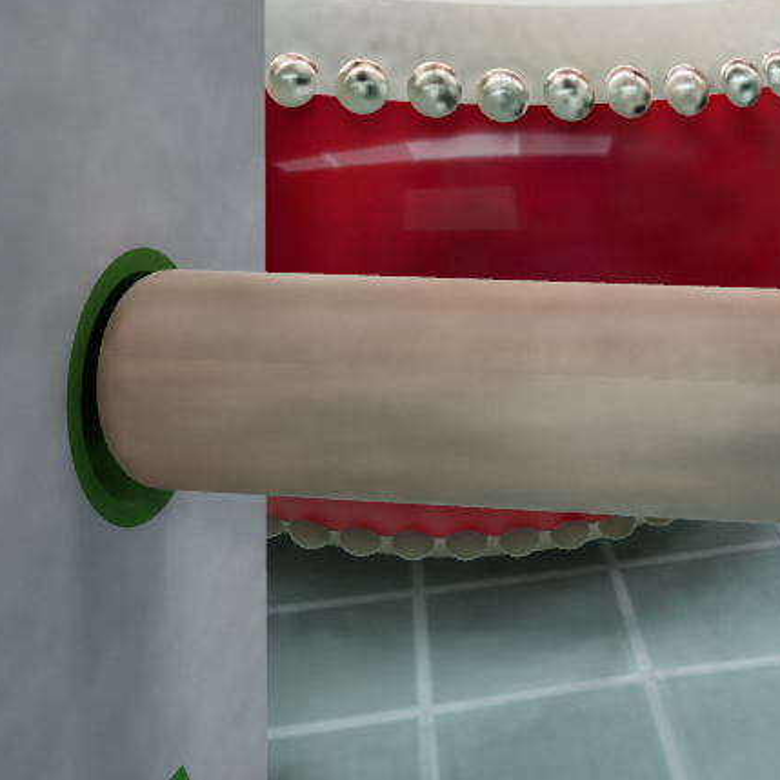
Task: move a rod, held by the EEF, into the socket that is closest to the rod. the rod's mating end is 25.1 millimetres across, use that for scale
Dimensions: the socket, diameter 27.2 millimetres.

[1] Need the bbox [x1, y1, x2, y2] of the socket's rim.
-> [80, 270, 195, 504]
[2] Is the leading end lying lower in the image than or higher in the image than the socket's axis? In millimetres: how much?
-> Higher, 1 mm
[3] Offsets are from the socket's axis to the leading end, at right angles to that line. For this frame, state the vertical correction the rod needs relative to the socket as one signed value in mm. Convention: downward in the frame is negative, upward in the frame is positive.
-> -1 mm
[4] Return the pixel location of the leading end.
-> (143, 378)
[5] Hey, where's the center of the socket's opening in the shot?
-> (144, 387)
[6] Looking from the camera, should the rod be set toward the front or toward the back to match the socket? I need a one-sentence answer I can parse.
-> It should be set toward the back.
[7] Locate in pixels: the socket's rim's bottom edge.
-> (136, 504)
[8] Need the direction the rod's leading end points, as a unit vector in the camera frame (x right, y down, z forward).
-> [-1.00, -0.04, -0.01]
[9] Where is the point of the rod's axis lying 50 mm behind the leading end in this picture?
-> (584, 397)
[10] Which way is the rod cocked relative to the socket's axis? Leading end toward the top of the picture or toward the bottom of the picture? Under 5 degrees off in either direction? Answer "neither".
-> neither
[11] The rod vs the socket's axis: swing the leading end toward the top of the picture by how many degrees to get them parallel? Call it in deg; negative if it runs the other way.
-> 1
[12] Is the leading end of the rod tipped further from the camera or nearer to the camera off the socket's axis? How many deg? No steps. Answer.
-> Further, 1 degree
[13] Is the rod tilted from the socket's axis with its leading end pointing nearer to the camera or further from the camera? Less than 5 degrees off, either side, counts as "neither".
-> neither
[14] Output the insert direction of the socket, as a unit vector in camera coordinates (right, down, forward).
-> [-1.00, -0.06, -0.02]
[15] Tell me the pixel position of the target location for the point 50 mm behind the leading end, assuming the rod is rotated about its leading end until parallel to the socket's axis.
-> (584, 403)
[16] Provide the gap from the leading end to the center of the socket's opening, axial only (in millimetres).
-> 2 mm
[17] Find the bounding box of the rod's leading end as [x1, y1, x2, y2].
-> [86, 274, 189, 482]
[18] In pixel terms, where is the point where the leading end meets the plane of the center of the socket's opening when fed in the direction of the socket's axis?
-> (129, 377)
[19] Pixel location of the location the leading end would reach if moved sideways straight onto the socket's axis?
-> (157, 388)
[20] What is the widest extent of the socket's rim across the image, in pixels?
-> 234 px
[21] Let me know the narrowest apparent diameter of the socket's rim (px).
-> 113 px
